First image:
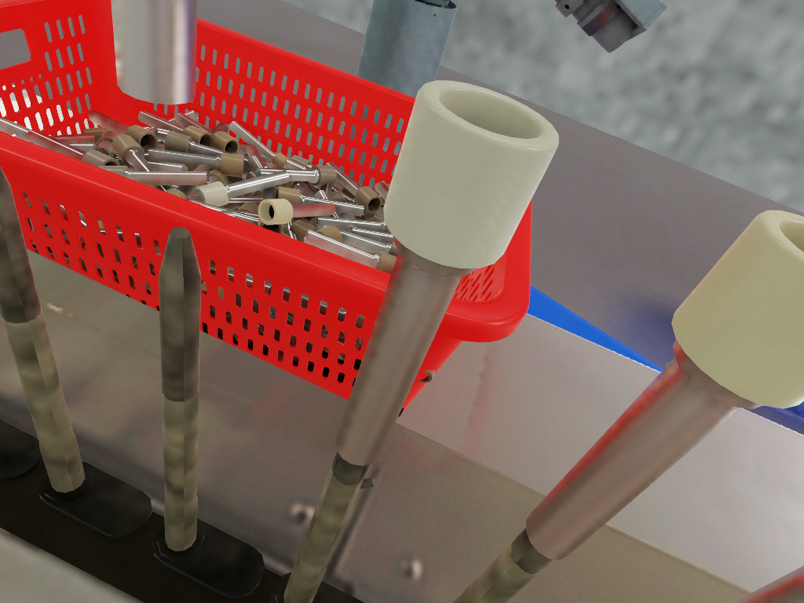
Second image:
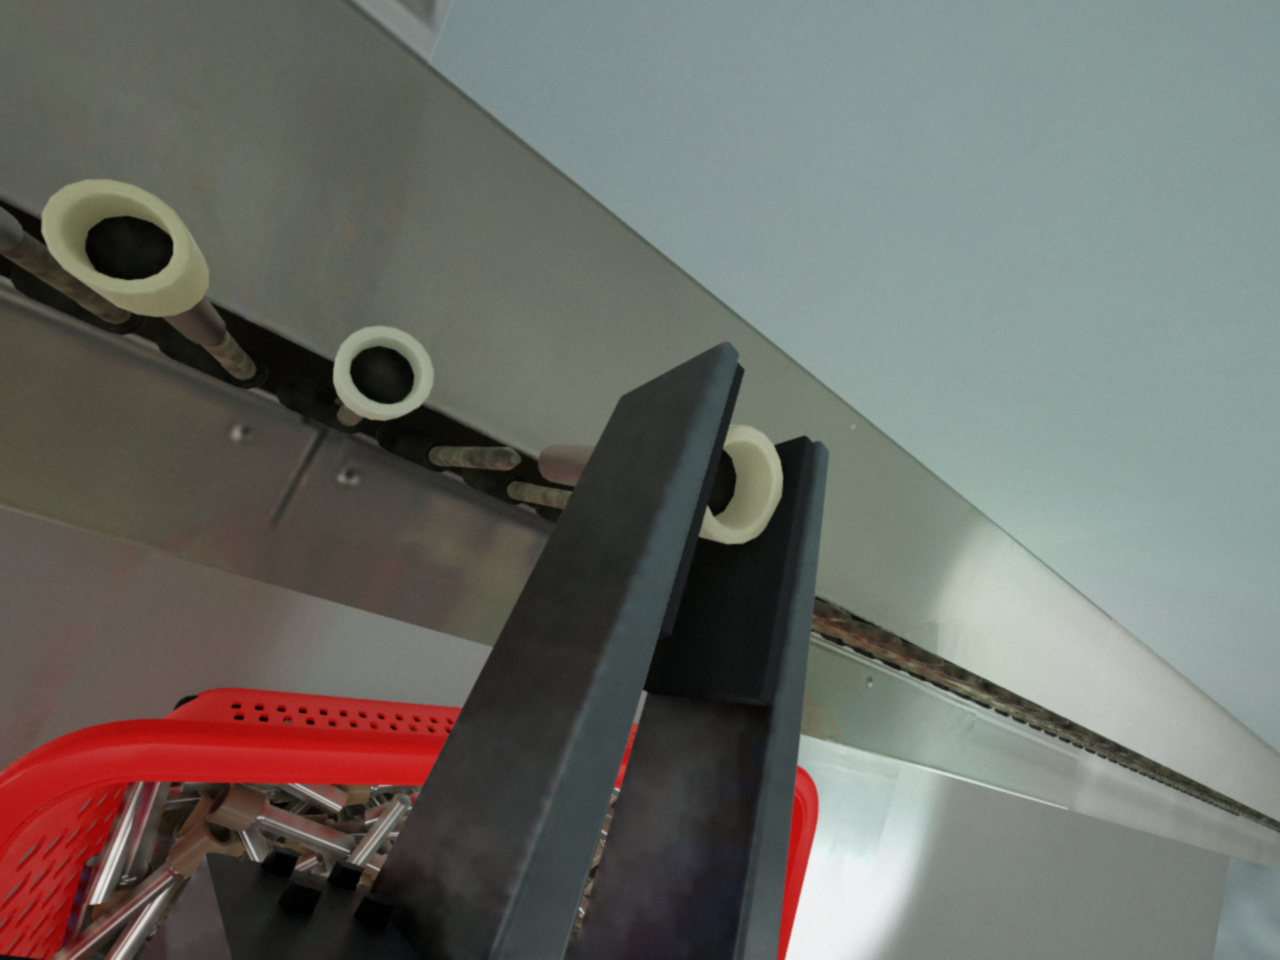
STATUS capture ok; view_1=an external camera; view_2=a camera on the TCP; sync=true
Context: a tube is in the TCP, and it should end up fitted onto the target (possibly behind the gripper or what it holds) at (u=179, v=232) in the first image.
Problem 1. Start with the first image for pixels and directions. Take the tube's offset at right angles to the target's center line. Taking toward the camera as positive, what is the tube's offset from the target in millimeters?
-1.7 mm

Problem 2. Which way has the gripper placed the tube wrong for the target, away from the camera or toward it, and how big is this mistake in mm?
Away from the camera, 1.7 mm.

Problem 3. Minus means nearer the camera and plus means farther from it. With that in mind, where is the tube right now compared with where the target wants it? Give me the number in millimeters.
+1.7 mm

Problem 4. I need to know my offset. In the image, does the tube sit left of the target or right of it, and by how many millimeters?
Left of it, 3.3 mm

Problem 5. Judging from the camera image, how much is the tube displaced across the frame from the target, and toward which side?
3.3 mm toward the left
